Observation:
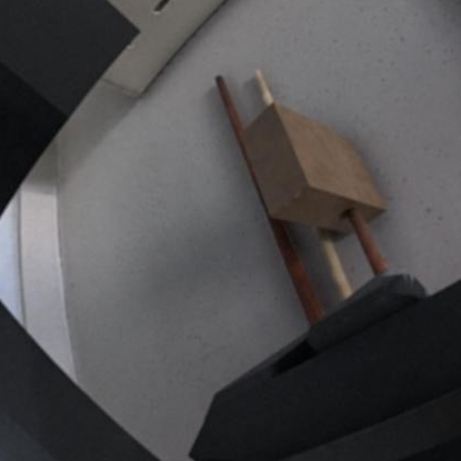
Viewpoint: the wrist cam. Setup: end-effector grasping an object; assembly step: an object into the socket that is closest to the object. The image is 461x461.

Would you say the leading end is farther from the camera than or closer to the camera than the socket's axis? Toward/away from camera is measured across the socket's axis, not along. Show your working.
Leading end at (352,211), socket at (347,213)
Gap along the axis ≈ 0.8 mm
Pushed straight in, it lands at (351,210)
Its miss has a component of 1.9 px closer to the camera
Scale that way ≈ 1.13 px/mm
Offset = 1.9 / 1.13 = 1.7 mm
Answer: Closer
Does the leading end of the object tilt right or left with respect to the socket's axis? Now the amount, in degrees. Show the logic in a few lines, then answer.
Leading end at (352,211)
20 mm back along its center line: (374,259)
If it were straight, that would be at (374,259)
The difference has a component of 0.3 px right
At about 2.86 px/mm, that's 0.3 / 2.86 = 0.1 mm
Its tail end leans asin(0.1 / 20) = 0° that way
Answer: 0 deg
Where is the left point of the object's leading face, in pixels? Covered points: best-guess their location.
(346,214)
